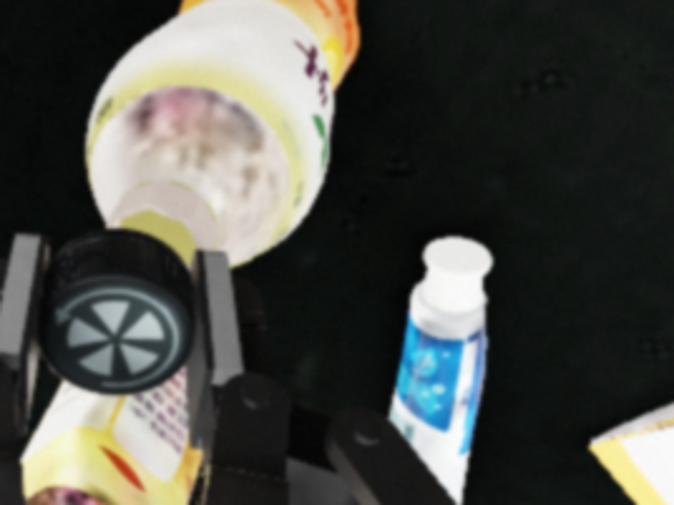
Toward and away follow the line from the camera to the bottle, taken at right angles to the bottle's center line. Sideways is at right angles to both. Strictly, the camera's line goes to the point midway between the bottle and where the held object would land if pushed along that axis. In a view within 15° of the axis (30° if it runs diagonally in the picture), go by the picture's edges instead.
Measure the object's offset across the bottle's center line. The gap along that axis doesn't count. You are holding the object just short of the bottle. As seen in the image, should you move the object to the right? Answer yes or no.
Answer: Yes
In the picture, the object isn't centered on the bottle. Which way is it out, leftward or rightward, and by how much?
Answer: Leftward, 3 mm
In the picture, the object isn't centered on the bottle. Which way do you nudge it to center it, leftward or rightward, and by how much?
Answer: Rightward, 3 mm
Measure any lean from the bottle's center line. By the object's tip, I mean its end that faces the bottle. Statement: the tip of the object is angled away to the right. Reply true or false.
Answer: false
